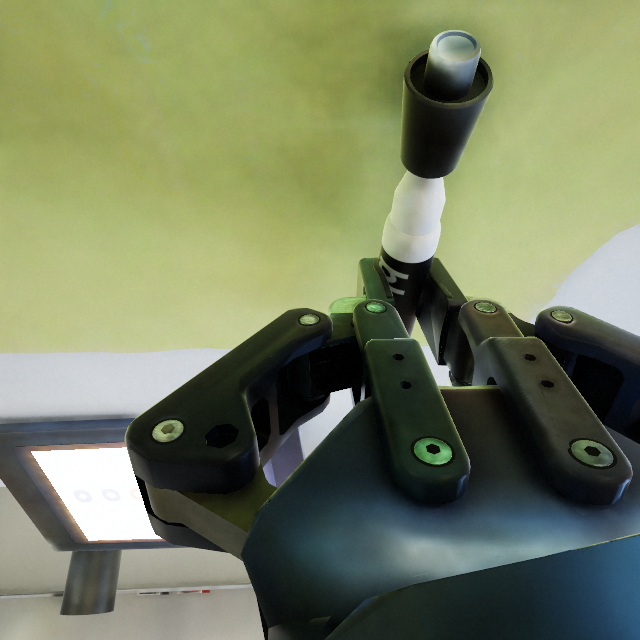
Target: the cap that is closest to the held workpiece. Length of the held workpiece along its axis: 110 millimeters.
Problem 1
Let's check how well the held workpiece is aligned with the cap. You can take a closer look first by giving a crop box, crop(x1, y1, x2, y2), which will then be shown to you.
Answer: crop(320, 100, 510, 290)
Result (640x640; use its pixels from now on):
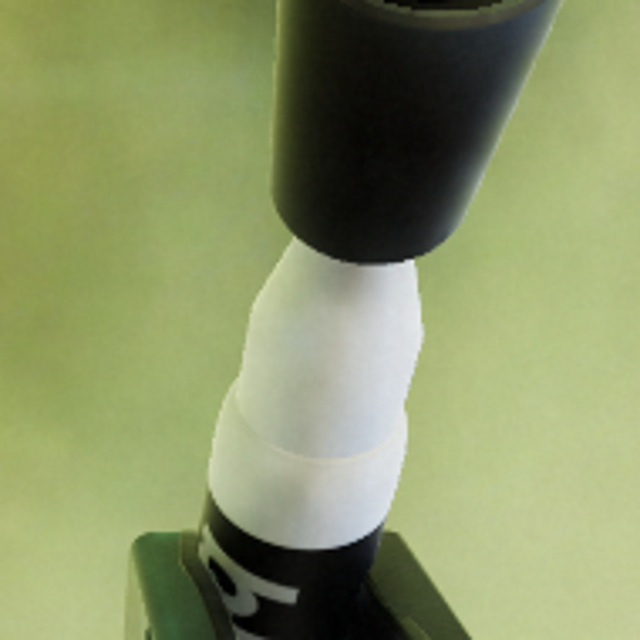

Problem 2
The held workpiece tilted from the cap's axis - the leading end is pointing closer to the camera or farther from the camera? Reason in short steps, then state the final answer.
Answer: Leading end at (359, 223)
50 mm back along its center line: (266, 626)
If it were straight, that would be at (277, 555)
The difference has a component of 75.9 px closer to the camera
At about 8.13 px/mm, that's 75.9 / 8.13 = 9.3 mm
Its back end leans asin(9.3 / 50) = 11° that way, so its leading end points farther from the camera
=> Farther

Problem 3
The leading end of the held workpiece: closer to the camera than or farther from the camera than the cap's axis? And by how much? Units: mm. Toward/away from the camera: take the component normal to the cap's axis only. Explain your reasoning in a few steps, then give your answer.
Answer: Leading end at (359, 223), cap at (368, 188)
Gap along the axis ≈ 3.7 mm
Pushed straight in, it lands at (367, 189)
Its miss has a component of 1.6 px closer to the camera
Scale that way ≈ 9.9 px/mm
Offset = 1.6 / 9.9 = 0.2 mm
=> Closer, 0.2 mm

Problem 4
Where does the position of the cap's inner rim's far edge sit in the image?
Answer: (385, 119)

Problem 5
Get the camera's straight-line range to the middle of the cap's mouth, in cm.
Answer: 13.2 cm
